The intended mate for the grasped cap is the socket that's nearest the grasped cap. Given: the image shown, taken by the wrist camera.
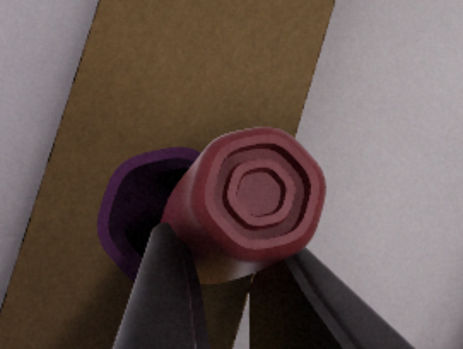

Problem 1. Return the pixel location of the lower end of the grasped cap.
x=213, y=229
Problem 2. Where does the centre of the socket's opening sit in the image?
x=169, y=218
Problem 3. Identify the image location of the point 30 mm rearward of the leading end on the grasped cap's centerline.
x=261, y=191
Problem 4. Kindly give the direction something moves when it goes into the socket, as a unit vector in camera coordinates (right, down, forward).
[-0.01, 0.09, 1.00]
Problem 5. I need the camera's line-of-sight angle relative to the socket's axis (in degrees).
3°
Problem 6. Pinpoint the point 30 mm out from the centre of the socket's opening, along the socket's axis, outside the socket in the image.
x=150, y=213
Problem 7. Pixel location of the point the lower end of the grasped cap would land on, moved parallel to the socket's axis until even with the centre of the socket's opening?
x=213, y=229
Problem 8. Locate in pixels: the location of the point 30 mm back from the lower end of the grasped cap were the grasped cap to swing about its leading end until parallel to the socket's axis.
x=209, y=228
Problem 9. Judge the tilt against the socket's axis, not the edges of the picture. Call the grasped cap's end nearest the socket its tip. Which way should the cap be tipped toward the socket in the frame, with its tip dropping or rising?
rising
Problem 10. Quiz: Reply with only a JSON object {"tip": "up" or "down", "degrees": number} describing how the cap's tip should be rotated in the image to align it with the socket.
{"tip": "up", "degrees": 6}
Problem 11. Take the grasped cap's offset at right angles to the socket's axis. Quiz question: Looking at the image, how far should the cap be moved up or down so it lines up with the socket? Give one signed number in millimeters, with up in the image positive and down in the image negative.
+1.3 mm
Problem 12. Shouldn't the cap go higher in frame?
Yes
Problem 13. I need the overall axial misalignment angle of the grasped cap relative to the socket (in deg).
10°
